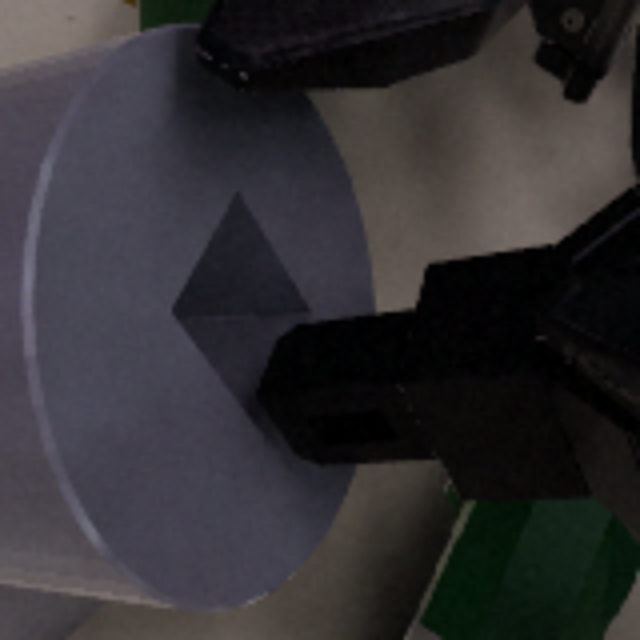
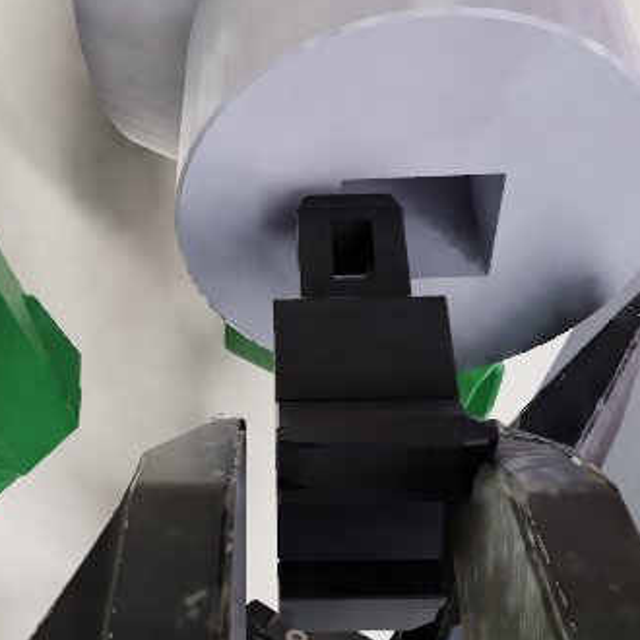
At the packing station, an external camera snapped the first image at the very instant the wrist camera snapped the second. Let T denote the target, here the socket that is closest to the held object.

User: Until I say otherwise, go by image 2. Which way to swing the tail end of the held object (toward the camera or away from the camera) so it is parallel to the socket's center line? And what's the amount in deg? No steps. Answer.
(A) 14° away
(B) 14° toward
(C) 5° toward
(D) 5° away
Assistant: C
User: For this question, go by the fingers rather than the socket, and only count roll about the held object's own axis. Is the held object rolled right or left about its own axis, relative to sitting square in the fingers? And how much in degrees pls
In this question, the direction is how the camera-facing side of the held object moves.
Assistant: Left, 1°
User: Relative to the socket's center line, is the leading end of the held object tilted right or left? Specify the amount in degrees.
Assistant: 0°
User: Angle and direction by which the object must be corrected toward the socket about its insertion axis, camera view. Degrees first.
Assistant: 2° counterclockwise
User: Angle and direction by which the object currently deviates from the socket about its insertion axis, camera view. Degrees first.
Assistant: 2° clockwise
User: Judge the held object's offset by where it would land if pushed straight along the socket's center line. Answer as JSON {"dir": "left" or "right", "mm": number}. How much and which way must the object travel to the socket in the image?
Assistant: {"dir": "right", "mm": 8.5}
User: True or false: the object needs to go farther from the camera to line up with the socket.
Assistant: True
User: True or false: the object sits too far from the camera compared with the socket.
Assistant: False
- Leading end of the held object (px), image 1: (284, 397)
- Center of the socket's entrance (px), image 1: (249, 312)
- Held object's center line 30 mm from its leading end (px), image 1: (563, 370)
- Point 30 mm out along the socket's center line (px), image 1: (525, 295)
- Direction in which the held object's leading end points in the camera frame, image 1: [-0.88, 0.14, 0.45]
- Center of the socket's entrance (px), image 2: (418, 230)
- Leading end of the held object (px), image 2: (346, 216)
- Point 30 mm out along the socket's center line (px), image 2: (441, 428)
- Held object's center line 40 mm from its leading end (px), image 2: (367, 520)
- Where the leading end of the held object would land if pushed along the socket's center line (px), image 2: (345, 206)
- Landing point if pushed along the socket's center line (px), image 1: (271, 397)
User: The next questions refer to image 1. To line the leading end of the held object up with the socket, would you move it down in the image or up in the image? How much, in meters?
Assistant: Up, 0.0092 m
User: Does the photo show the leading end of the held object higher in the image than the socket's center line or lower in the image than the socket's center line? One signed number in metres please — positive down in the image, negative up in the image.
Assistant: 0.0092
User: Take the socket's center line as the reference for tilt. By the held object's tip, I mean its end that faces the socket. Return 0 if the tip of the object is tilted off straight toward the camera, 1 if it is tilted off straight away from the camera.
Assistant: 0
